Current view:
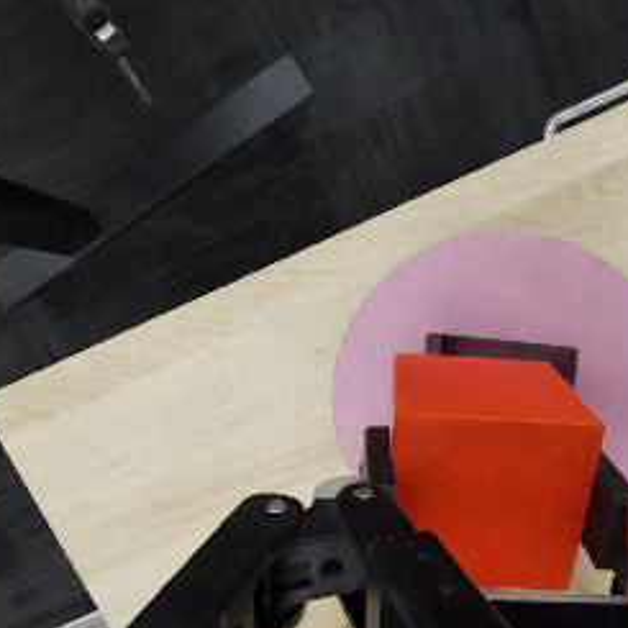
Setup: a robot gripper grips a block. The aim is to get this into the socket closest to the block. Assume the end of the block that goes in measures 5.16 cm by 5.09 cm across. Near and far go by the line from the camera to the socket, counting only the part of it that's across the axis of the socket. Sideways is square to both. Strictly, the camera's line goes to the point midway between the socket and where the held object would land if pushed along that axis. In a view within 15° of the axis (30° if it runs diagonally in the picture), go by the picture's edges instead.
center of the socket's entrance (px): [491, 412]
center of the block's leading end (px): [463, 427]
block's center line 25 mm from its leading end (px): [472, 460]
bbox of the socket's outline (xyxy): [414, 332, 580, 493]
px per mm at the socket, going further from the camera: 2.7
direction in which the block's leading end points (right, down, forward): [0.03, -0.37, 0.93]
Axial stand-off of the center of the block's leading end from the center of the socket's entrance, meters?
Can't tell exactly at this size: roughly 0.0000 to 0.0200 m. A closer look would settle it.
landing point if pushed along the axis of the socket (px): [470, 416]
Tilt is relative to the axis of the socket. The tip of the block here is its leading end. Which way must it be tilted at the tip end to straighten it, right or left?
right
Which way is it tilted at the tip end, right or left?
left
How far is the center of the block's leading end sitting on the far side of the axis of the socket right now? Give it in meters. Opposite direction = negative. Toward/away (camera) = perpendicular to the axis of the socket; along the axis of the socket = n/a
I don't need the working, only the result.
0.0055
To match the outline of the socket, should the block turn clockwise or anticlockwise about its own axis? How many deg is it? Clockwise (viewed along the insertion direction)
0.9 degrees anticlockwise
